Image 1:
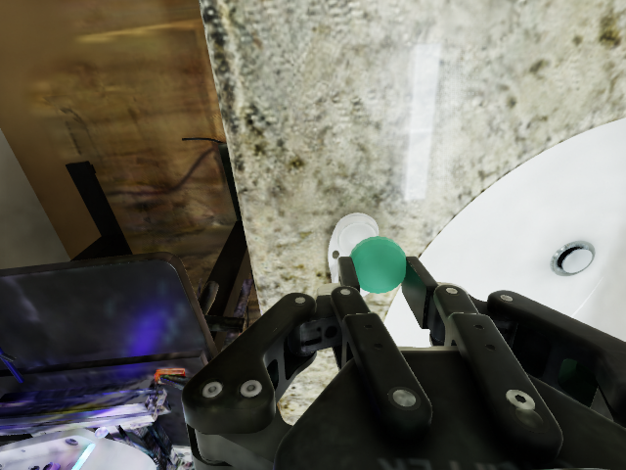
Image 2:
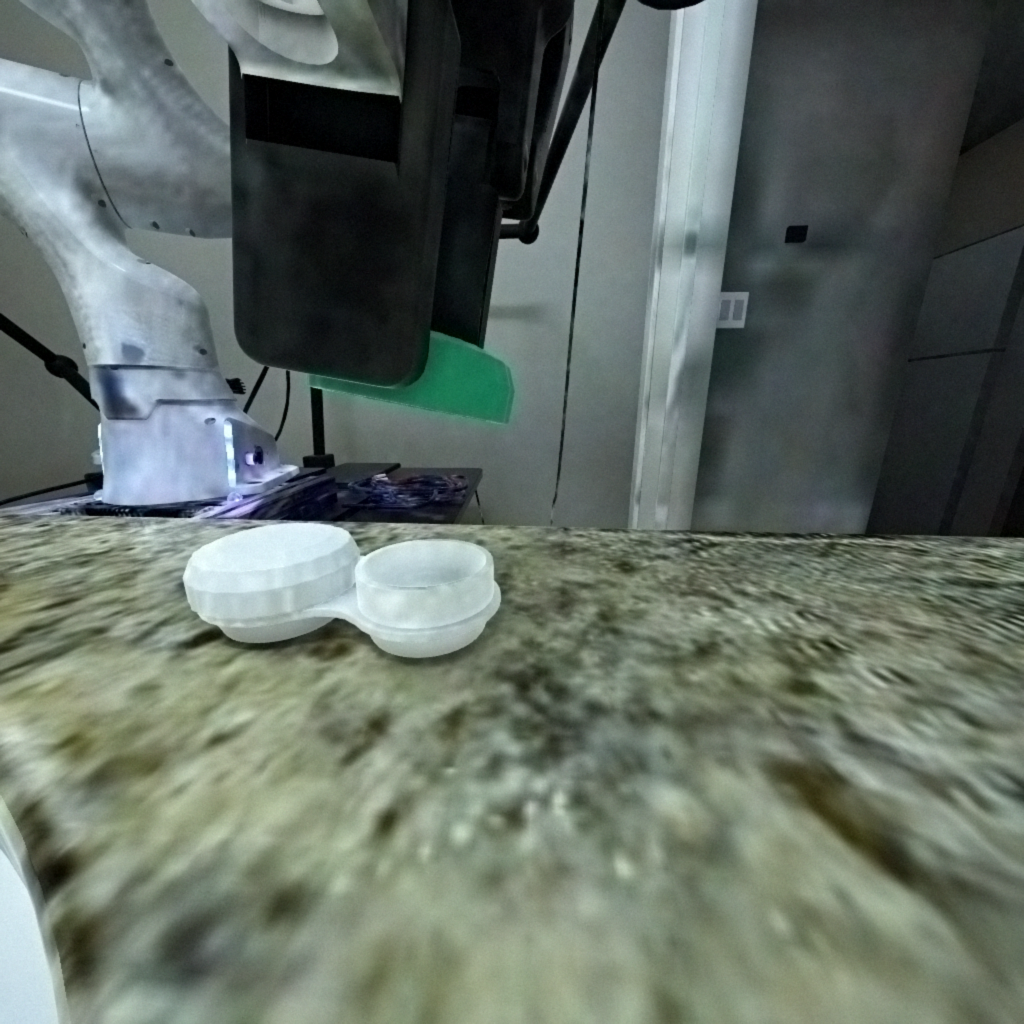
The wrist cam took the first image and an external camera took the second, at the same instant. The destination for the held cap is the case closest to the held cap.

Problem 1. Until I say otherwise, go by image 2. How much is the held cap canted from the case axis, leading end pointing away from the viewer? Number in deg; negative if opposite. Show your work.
If it were straight, the held cap would be seen about 90° from end-on
It's seen about 91° from end-on
Its rear end leans 91 - 90 = 1° away from the viewer, so its leading end points toward the viewer
So: -1

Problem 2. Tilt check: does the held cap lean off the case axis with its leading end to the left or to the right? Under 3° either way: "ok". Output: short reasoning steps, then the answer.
Leading end at (414, 407)
10 mm back along its center line: (422, 343)
If it were straight, that would be at (410, 342)
The difference has a component of 12.1 px to the right
At about 6.43 px/mm, that's 12.1 / 6.43 = 1.9 mm
Its rear end leans asin(1.9 / 10) = 11° that way, so its leading end points to the left
So: left

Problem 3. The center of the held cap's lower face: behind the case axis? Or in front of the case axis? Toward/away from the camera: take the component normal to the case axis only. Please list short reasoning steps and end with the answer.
Image 2: leading end at (414, 407), case at (426, 560)
Image 1: leading end at (376, 262), case at (357, 239)
Let g be the gap along the axis, d the offset away from image 2's camera, and s the offset to the right in image 2
s ≈ -0.6 mm
In image 2 it looks 25.3 mm out along the axis: 0.93 g + 0.37 d = 25.3
In image 1 it looks 6.6 mm across the axis (right is positive): -1.0 d - 0.06 s = 6.6
Solving: g = 29.8 mm, d = -6.6 mm
So: in front
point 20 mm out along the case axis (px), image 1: (362, 256)
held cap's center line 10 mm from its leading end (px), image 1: (379, 270)
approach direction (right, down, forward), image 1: [-0.01, -0.47, 0.88]
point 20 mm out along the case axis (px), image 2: (420, 460)
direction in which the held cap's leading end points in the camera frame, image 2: [-0.19, 0.96, 0.20]
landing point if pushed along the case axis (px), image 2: (423, 573)
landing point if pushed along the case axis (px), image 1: (367, 237)
